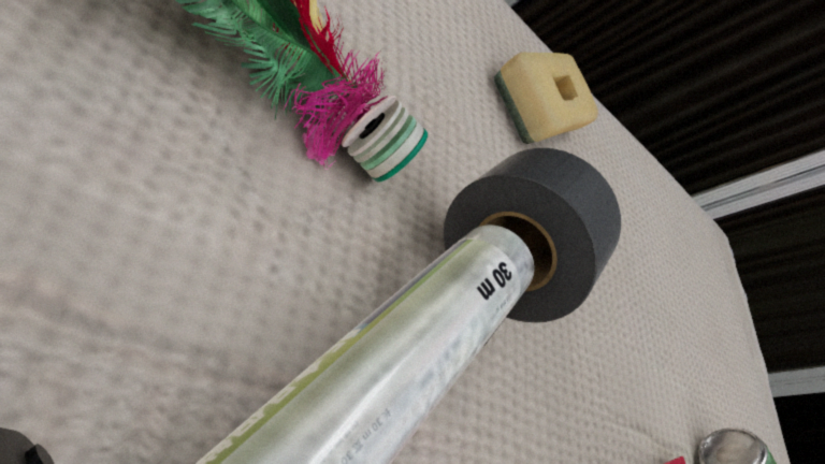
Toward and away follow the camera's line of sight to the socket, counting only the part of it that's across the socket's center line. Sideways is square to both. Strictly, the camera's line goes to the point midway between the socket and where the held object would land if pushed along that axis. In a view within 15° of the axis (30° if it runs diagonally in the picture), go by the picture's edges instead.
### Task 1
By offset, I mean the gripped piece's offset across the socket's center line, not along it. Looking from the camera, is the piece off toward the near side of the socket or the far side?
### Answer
Near side

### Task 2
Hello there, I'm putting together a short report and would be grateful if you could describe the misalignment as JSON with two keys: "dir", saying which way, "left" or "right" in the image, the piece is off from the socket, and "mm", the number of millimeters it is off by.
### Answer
{"dir": "left", "mm": 3}

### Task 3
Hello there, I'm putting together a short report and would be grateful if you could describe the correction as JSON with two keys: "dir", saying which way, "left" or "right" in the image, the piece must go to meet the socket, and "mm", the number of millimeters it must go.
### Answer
{"dir": "right", "mm": 3}
